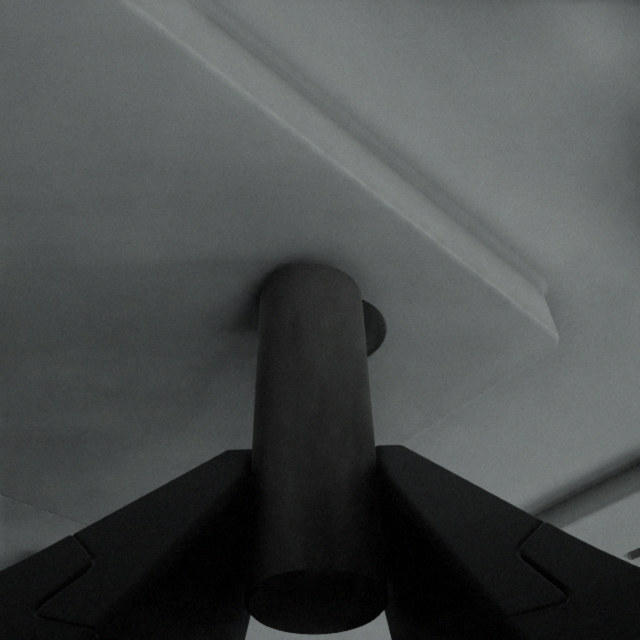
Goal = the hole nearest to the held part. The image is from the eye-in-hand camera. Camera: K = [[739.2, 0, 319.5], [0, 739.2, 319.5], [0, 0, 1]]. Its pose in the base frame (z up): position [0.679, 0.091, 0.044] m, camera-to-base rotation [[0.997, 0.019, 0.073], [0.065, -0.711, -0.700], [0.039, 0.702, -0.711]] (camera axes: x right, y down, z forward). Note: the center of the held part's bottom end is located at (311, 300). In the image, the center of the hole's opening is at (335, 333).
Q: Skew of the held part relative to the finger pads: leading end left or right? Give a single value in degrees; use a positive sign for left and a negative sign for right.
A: 0

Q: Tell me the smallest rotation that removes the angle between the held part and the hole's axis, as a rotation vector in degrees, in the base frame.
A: [0, 1, 0]

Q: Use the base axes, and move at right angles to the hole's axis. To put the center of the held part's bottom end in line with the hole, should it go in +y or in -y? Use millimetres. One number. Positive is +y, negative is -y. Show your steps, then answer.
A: Move right ≈ 3.7 mm, along [0.99, 0.11, 0.00]
Move away from the camera ≈ 9.4 mm, along [0.11, -0.99, 0.00]
y: 3.7 × 0.11 + 9.4 × -0.99 = -8.9 mm
So: -8.9

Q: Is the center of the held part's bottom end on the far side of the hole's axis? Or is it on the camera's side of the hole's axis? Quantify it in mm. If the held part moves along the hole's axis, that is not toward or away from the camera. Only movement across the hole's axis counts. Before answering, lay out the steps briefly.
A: Leading end at (311, 300), hole at (335, 333)
Gap along the axis ≈ 1.6 mm
Pushed straight in, it lands at (310, 293)
Its miss has a component of 41.3 px towards the camera
Scale that way ≈ 4.38 px/mm
Offset = 41.3 / 4.38 = 9.4 mm
So: 9.4 mm to the camera's side

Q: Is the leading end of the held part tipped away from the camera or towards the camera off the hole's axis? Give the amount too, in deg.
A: 0°

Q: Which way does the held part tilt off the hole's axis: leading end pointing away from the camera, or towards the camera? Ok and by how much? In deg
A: 0°

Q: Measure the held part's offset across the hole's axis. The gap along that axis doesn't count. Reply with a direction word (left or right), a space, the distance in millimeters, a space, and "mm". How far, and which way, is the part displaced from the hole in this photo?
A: left 3.7 mm

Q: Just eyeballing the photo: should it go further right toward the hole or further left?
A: It should go further right.

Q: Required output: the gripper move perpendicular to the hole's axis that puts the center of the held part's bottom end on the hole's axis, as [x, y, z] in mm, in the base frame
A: [4.7, -9.0, 0.0]

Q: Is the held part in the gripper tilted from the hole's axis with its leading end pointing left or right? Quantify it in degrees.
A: 1° right

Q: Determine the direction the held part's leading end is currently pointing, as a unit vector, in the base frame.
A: [0.02, 0.01, -1.00]

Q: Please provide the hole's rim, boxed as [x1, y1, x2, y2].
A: [286, 296, 385, 366]

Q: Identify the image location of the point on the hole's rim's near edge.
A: (334, 296)

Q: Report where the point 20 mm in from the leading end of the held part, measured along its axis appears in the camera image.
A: (312, 399)

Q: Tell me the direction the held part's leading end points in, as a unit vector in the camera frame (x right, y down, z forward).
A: [-0.02, -0.71, 0.71]

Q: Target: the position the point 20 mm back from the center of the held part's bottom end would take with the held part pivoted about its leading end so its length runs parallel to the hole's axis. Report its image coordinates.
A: (315, 398)

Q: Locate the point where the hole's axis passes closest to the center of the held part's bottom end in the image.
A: (336, 340)

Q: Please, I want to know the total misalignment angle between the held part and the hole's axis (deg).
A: 1
